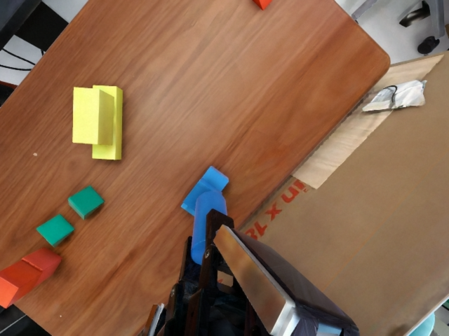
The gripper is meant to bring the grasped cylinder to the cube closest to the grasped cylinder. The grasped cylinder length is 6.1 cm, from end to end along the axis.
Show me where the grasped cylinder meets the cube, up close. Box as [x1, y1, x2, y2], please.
[180, 160, 290, 270]
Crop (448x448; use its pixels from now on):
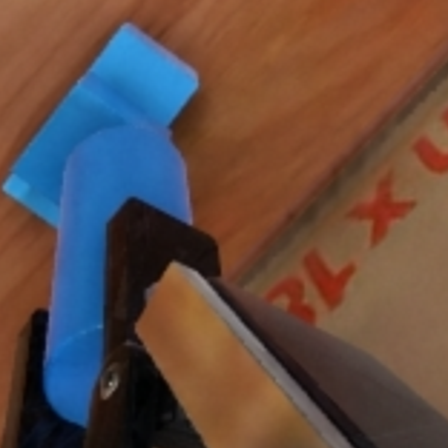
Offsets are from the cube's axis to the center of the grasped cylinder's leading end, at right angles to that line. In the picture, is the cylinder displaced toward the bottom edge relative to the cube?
Yes
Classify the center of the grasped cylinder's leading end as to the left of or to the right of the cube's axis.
right
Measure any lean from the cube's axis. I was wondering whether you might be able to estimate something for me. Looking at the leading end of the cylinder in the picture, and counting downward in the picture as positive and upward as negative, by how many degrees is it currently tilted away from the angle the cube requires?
-22.5°
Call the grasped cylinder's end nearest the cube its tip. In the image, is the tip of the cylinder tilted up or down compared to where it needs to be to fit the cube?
up
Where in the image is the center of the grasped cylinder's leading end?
(125, 175)
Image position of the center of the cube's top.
(89, 162)
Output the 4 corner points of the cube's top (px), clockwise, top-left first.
(76, 81), (171, 152), (102, 241), (8, 171)
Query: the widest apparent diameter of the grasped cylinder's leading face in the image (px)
121
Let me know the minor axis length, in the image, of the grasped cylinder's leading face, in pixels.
98
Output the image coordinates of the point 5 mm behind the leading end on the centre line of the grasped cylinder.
(125, 188)
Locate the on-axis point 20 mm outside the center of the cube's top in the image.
(79, 182)
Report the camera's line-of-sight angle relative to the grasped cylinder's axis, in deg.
36.9
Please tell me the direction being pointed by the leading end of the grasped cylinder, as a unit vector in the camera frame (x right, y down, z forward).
[-0.06, -0.45, 0.89]
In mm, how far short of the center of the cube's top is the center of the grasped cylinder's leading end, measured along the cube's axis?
Hard to tell from nearly end-on: roughly 0 to 12 mm. A side view would settle it.
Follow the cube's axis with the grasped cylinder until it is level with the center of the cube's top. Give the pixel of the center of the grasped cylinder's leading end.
(127, 167)
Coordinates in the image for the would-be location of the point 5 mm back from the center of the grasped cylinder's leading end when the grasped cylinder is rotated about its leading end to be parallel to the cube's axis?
(124, 181)
